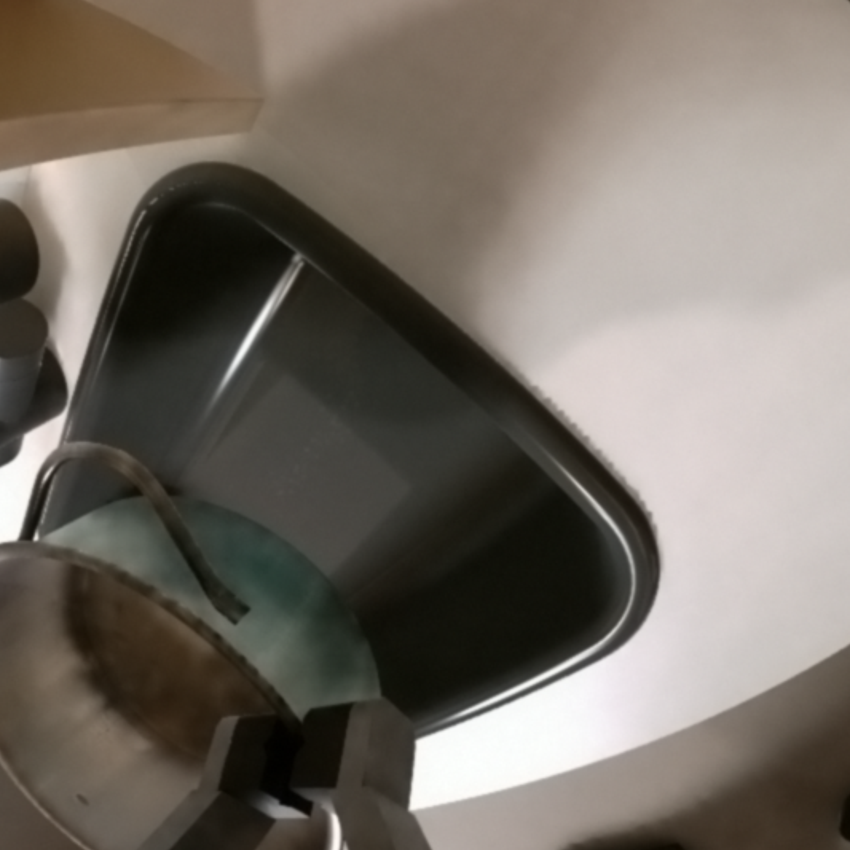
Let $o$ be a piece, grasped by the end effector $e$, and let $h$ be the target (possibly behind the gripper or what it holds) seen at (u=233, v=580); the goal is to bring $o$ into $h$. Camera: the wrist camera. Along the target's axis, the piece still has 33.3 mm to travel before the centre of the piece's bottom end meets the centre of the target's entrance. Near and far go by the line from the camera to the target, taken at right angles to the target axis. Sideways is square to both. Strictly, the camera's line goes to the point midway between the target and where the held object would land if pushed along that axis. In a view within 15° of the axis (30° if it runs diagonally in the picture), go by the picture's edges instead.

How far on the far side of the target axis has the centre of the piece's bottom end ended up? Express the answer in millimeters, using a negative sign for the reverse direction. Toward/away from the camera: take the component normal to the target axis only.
-11.7
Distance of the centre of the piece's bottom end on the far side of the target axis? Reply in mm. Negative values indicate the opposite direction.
-11.7
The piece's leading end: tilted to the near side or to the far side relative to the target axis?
far side
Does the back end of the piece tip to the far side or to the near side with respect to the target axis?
near side
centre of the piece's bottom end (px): (212, 653)
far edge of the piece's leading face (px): (147, 714)
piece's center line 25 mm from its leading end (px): (167, 701)
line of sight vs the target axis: 55 degrees
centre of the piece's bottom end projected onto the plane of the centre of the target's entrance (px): (271, 588)
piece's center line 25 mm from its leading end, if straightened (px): (159, 708)
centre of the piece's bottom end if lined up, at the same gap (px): (173, 640)
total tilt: 14 degrees
